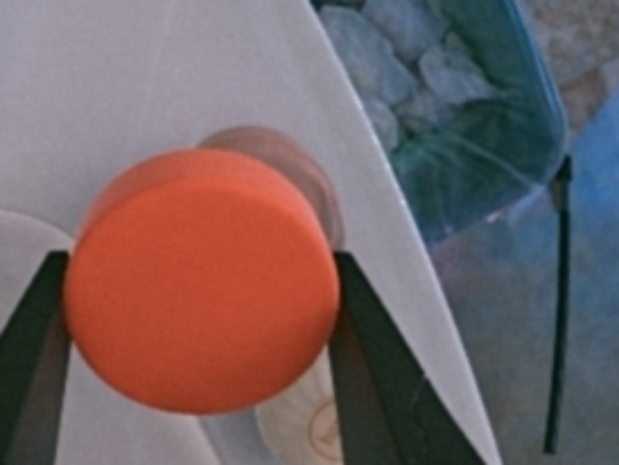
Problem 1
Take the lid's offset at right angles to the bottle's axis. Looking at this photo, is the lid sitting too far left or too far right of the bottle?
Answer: It's sitting too far left.
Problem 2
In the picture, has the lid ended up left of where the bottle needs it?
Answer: Yes
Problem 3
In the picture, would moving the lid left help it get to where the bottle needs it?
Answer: No
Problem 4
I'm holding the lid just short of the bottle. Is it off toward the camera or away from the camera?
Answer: It's off toward the camera.
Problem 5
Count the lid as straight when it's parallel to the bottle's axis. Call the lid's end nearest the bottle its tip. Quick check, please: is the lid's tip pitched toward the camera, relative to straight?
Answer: Yes
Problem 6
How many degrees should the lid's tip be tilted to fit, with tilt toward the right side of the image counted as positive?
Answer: 5°
